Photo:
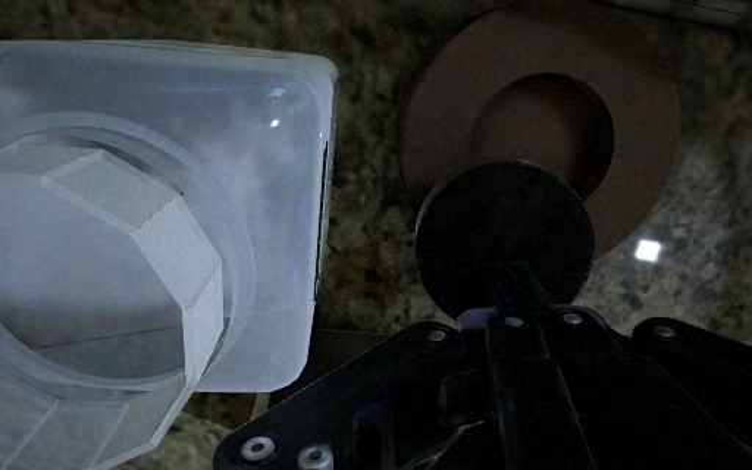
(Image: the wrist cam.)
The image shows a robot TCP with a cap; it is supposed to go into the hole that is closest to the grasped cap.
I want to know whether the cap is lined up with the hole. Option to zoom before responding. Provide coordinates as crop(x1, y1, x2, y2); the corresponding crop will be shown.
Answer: crop(290, 0, 700, 410)
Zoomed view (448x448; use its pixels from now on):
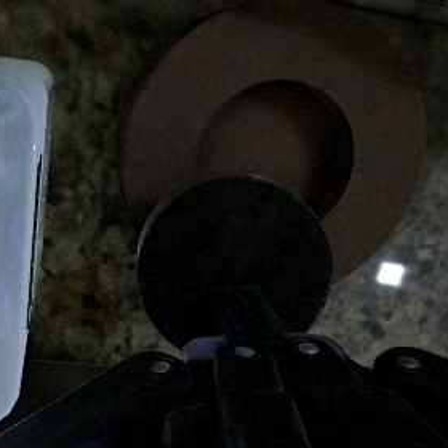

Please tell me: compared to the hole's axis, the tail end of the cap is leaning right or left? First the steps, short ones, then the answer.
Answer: Leading end at (223, 257)
20 mm back along its center line: (233, 274)
If it were straight, that would be at (240, 281)
The difference has a component of 7.7 px left
At about 3.47 px/mm, that's 7.7 / 3.47 = 2.2 mm
Its tail end leans asin(2.2 / 20) = 6° that way, so its leading end points right
=> Left

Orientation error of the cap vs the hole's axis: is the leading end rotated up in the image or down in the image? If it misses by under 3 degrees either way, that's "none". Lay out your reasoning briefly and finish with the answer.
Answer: Leading end at (223, 257)
20 mm back along its center line: (233, 274)
If it were straight, that would be at (240, 281)
The difference has a component of 7.3 px up in the image
At about 3.27 px/mm, that's 7.3 / 3.27 = 2.2 mm
Its tail end leans asin(2.2 / 20) = 6° that way, so its leading end points down in the image
=> Down

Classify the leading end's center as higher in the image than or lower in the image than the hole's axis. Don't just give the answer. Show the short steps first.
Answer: Leading end at (223, 257), hole at (273, 164)
Gap along the axis ≈ 24.7 mm
Pushed straight in, it lands at (206, 234)
Its miss has a component of 69.7 px down in the image
Scale that way ≈ 2.79 px/mm
Offset = 69.7 / 2.79 = 25.0 mm
=> Lower

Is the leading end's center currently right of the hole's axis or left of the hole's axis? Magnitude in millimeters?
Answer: Left, 21.5 mm

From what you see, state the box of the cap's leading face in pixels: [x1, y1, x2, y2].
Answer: [137, 170, 312, 339]

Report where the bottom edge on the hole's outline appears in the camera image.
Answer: (265, 241)

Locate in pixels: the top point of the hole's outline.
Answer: (282, 79)

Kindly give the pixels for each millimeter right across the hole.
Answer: 2.9

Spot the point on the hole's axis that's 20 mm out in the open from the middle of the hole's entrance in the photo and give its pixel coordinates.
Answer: (294, 176)

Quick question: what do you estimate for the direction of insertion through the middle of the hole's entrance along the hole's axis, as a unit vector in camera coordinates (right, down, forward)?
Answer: [-0.03, -0.34, 0.94]

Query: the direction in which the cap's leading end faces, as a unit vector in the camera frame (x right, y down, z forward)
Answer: [0.08, -0.23, 0.97]
